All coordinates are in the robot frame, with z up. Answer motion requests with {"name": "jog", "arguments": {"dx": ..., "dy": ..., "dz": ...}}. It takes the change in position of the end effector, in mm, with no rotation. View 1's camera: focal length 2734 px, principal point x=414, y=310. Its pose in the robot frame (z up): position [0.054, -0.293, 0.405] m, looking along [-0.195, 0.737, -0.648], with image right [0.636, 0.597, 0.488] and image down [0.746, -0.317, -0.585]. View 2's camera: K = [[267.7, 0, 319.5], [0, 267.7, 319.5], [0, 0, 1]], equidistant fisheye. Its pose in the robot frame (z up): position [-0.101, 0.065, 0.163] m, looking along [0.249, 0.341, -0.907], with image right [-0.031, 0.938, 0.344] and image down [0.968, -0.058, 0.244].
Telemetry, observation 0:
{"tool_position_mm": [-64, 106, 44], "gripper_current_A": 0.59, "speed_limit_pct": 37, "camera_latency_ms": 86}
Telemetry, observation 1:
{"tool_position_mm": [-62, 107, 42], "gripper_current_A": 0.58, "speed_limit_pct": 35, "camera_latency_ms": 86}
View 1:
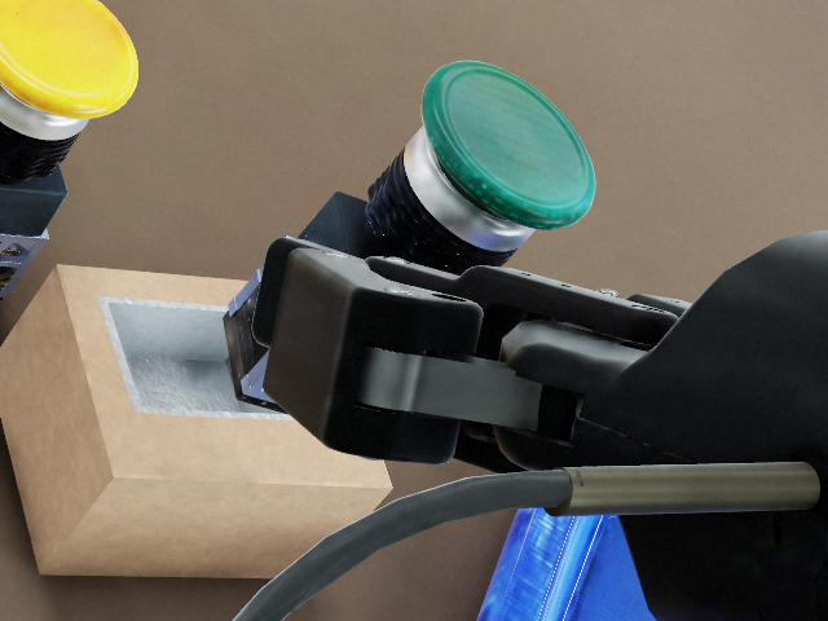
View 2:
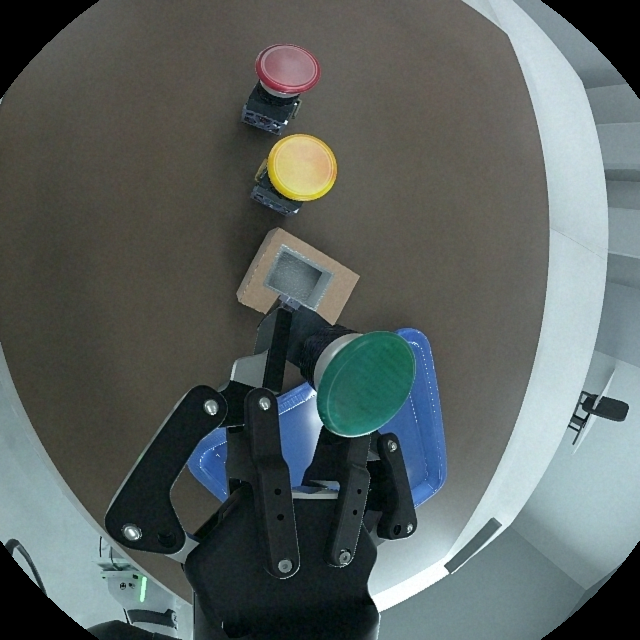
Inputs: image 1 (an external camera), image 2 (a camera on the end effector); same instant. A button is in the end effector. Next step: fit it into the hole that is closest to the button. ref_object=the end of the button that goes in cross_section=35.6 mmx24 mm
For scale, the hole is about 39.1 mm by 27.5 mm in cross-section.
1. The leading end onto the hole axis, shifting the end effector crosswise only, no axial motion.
{"name": "jog", "arguments": {"dx": -24, "dy": 13, "dz": 0}}
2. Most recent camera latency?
86 ms
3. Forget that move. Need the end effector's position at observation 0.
[-64, 106, 44]
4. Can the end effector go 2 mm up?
{"name": "jog", "arguments": {"dx": 0, "dy": 0, "dz": 2}}
